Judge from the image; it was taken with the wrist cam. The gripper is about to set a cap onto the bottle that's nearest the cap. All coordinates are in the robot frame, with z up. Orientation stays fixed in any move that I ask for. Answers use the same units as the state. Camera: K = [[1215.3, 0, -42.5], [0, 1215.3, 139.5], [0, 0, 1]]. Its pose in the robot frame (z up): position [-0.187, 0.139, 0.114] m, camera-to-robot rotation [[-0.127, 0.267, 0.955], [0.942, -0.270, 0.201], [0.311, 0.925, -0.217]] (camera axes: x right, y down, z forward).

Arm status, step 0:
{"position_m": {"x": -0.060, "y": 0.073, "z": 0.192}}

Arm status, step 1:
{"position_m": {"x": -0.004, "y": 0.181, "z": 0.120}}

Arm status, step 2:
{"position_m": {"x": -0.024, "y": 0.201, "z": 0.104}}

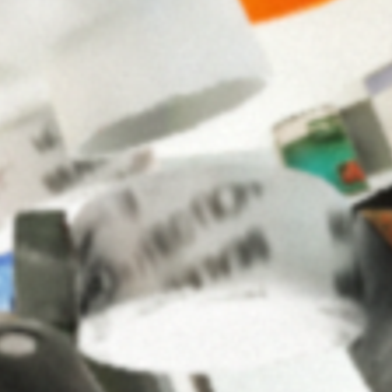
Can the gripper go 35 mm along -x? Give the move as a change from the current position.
{"x": -0.035, "y": 0.000, "z": 0.000}
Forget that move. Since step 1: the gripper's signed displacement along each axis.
{"x": -0.020, "y": 0.020, "z": -0.016}
